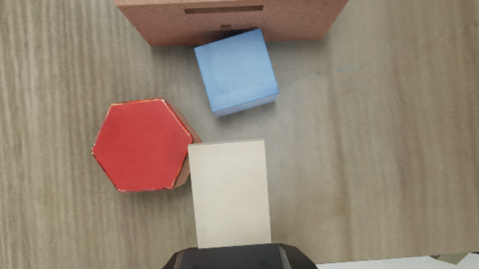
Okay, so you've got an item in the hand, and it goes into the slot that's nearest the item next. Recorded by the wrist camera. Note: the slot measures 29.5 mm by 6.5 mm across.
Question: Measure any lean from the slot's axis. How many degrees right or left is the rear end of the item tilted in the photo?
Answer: 3° right.

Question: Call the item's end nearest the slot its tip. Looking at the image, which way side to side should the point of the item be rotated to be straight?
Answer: Right

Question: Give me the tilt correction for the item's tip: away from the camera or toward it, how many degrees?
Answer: Away from the camera, 18°

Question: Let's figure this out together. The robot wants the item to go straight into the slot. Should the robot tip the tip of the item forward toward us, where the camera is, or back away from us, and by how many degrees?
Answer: Back away from us, 18 degrees.

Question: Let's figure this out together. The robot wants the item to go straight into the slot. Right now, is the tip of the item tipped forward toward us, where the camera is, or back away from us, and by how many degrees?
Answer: Forward toward us, 18 degrees.
